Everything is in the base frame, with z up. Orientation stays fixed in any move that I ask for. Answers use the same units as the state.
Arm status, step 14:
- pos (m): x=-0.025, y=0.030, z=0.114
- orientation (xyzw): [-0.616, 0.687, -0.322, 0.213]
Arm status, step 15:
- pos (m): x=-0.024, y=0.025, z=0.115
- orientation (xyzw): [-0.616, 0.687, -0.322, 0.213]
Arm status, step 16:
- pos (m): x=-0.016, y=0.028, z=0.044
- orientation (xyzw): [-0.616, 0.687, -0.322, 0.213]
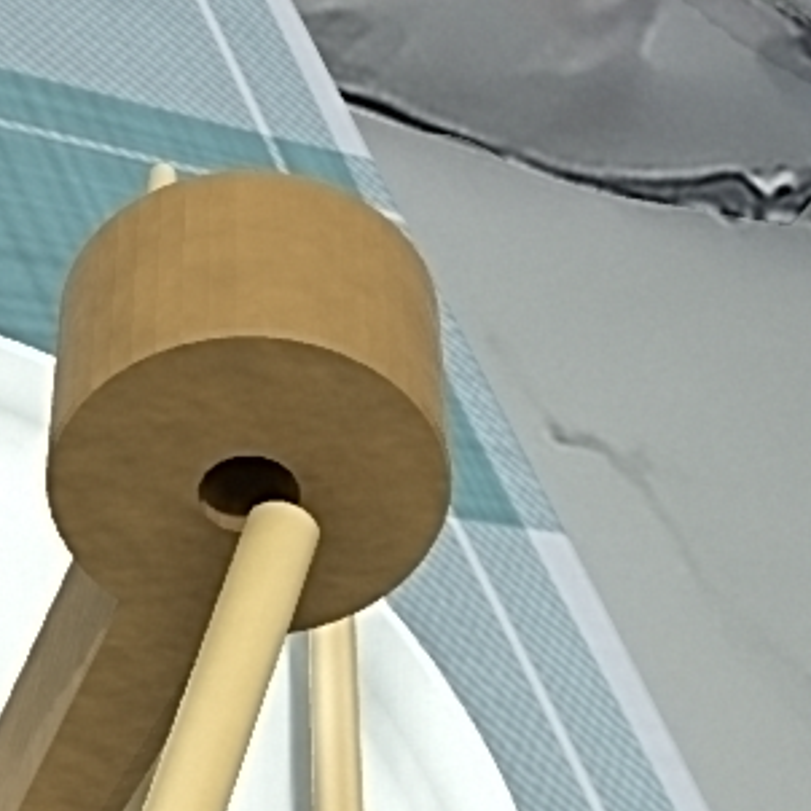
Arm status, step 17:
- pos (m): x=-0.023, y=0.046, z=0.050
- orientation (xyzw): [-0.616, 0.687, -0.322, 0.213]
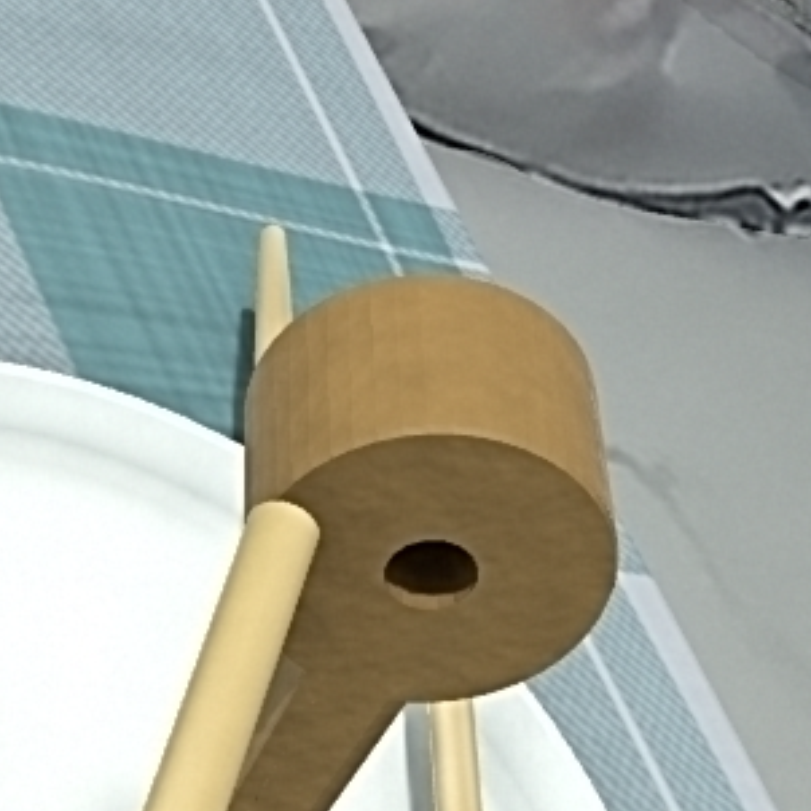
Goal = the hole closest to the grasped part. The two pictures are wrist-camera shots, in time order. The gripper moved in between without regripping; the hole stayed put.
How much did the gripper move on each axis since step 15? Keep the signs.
x=0.001, y=0.021, z=-0.065
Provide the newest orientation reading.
[-0.616, 0.687, -0.322, 0.213]
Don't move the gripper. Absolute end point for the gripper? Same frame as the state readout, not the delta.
x=-0.023, y=0.046, z=0.050
